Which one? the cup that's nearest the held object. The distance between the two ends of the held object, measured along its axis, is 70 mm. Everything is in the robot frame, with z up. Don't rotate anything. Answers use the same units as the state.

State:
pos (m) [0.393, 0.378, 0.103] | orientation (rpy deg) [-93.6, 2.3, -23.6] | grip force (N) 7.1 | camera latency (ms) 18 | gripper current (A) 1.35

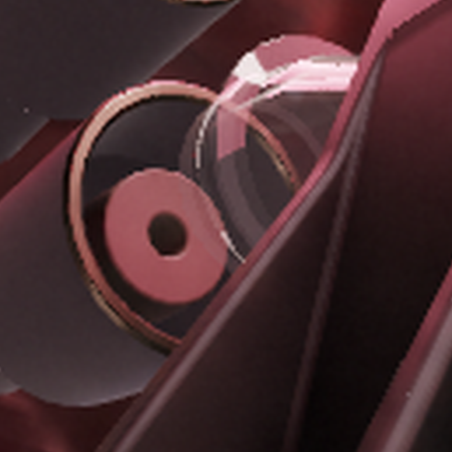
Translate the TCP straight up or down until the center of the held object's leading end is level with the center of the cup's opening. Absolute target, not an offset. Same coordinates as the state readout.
[0.393, 0.378, 0.095]
